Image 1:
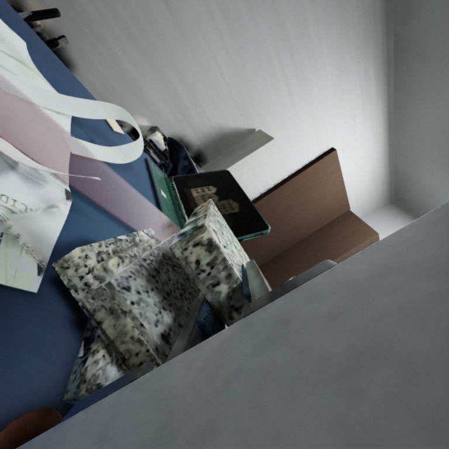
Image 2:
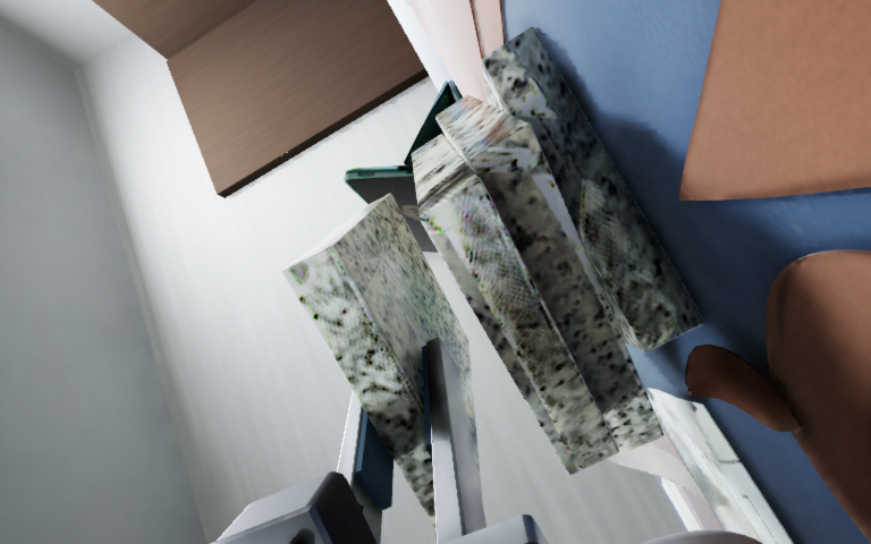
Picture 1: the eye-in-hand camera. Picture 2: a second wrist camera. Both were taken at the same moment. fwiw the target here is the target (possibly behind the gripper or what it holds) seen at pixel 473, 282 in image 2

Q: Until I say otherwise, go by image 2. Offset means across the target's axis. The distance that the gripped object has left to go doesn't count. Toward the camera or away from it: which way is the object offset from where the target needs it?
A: Away
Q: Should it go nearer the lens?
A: Yes
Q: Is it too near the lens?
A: No
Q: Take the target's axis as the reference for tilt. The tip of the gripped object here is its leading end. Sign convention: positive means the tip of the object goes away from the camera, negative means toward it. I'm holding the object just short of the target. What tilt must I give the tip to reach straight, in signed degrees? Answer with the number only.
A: 2
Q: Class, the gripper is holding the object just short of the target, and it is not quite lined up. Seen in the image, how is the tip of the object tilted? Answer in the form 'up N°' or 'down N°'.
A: down 3°
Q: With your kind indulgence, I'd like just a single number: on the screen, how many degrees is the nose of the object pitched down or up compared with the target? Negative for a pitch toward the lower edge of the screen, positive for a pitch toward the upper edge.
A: -3°
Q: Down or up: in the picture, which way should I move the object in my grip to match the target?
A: up
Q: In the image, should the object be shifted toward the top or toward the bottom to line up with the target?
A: Toward the top
